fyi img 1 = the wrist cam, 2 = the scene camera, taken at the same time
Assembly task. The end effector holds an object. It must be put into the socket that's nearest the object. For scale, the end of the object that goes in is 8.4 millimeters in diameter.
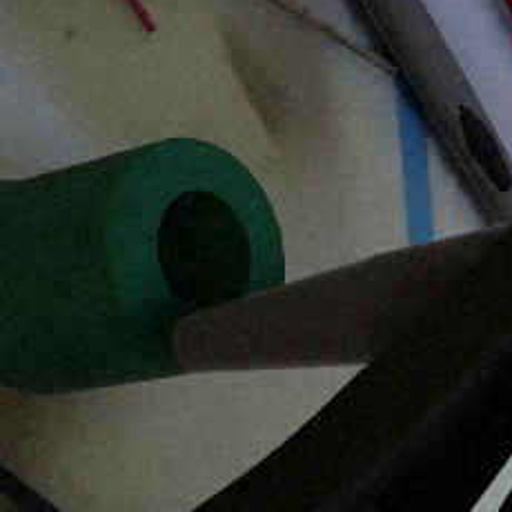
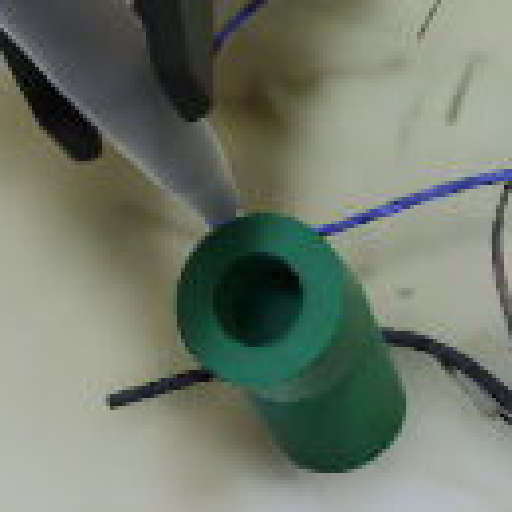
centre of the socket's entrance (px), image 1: (206, 251)
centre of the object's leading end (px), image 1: (193, 344)
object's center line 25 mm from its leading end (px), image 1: (392, 308)
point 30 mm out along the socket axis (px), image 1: (432, 201)
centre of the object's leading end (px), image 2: (221, 204)
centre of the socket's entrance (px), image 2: (257, 299)
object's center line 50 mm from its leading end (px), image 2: (129, 91)
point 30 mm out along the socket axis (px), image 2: (208, 266)
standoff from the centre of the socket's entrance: 0.6 cm
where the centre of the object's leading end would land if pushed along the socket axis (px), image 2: (231, 212)
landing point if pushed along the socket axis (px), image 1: (149, 351)
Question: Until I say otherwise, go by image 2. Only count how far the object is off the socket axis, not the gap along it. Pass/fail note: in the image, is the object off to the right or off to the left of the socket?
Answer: Off to the left
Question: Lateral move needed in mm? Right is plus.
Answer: 4 mm
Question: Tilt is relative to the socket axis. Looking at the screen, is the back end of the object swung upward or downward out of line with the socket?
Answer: upward
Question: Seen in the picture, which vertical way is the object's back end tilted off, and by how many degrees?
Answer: Up, 3°
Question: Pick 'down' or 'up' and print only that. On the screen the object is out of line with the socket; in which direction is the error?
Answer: up
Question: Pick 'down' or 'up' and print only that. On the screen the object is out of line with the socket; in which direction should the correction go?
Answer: down
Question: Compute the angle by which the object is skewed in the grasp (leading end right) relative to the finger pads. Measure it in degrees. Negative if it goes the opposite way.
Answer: 1
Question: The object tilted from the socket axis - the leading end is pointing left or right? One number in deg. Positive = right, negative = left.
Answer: -2
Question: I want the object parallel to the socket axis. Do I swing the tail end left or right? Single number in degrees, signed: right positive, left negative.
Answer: -2
